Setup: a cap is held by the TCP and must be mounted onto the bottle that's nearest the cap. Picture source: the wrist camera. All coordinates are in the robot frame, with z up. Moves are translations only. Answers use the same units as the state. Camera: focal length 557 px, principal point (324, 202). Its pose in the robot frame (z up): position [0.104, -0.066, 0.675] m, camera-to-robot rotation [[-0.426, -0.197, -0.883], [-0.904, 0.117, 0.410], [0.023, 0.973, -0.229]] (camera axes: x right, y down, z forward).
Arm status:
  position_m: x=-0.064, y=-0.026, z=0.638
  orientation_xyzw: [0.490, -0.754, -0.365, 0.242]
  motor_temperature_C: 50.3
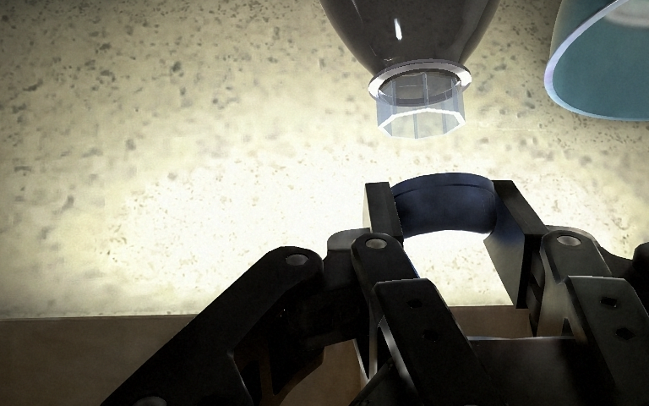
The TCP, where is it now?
x=-0.064, y=-0.026, z=0.638
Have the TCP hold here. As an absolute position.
x=-0.064, y=-0.026, z=0.638
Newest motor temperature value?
50.3 C
